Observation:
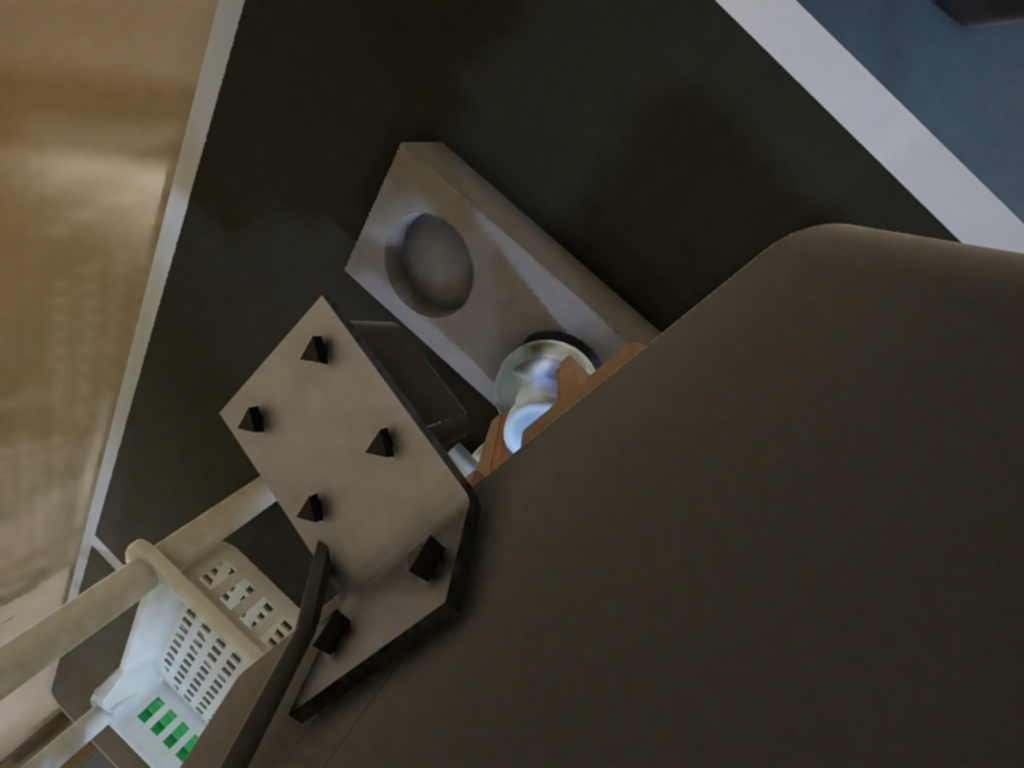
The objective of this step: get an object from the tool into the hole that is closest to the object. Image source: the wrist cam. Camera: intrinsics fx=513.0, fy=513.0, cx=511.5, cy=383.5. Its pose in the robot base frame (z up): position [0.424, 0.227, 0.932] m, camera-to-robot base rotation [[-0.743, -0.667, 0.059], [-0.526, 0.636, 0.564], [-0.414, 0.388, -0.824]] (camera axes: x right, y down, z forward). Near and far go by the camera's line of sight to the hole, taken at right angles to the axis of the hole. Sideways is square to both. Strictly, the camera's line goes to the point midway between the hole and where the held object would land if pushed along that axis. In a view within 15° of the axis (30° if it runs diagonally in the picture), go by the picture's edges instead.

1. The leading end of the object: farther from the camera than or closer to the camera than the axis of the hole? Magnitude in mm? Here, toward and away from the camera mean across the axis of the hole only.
Closer, 0.5 mm

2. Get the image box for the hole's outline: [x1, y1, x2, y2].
[507, 330, 607, 428]

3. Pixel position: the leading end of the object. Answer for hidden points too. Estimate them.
[546, 389]

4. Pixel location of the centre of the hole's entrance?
[555, 381]

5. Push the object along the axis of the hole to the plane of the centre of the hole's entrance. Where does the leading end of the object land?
[555, 380]

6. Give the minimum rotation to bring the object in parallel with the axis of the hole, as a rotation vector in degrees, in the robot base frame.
[-14, 12, 0]

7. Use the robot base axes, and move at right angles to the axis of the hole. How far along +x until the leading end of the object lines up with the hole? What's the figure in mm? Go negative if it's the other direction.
-0.1

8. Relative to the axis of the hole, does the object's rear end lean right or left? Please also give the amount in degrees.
Right, 11.6 degrees

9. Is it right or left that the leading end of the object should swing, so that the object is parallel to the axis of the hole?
Right

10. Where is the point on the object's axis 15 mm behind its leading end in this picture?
[544, 408]

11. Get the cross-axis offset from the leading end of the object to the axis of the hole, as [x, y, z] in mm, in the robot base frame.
[-0.1, 0.5, 0.0]

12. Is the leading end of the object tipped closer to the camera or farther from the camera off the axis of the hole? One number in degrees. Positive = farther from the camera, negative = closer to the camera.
14.0

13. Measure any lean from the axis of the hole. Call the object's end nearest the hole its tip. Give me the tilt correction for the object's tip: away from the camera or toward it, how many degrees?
Toward the camera, 14.0°

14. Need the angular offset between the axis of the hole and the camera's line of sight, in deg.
31.0 degrees

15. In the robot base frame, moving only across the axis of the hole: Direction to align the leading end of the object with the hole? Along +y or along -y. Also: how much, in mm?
+y, 0.5 mm

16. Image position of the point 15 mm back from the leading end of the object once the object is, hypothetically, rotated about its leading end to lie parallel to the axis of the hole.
[529, 409]

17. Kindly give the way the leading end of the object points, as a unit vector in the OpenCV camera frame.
[0.12, -0.35, 0.93]

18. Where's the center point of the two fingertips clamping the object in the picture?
[544, 404]
